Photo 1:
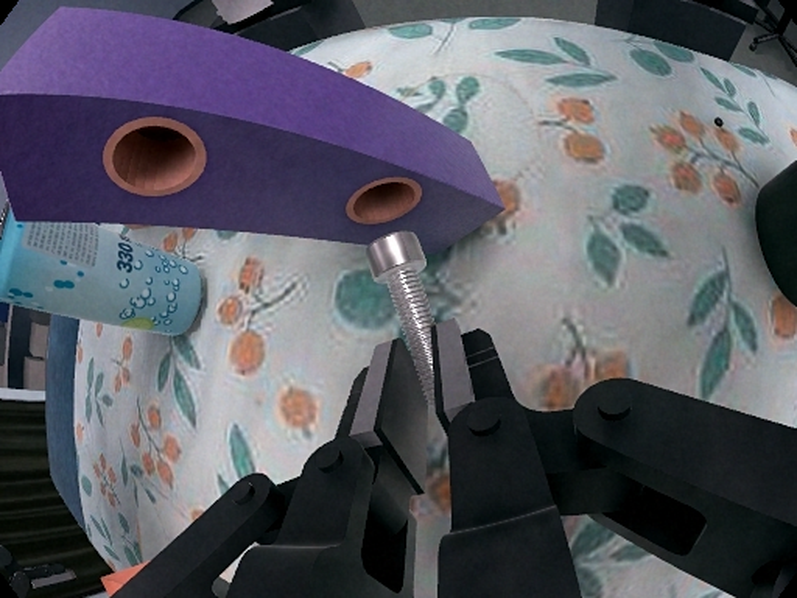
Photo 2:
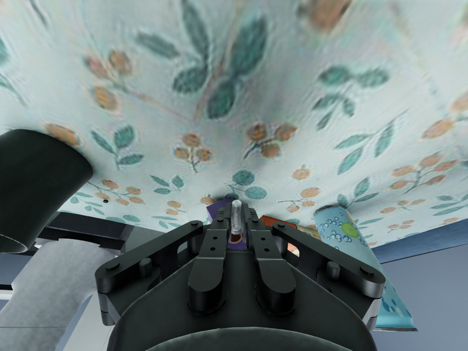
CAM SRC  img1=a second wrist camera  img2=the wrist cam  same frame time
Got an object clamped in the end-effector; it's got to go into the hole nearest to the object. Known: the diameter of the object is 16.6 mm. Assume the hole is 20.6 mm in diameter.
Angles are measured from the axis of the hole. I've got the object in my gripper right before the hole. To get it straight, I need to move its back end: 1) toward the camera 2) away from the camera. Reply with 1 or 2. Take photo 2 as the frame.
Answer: 1
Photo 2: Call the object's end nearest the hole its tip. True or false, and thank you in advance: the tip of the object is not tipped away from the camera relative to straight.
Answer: True
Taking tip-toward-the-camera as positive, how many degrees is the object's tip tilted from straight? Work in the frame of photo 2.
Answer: 4.4 degrees
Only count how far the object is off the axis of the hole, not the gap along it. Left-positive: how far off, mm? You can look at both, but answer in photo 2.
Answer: -2.3 mm
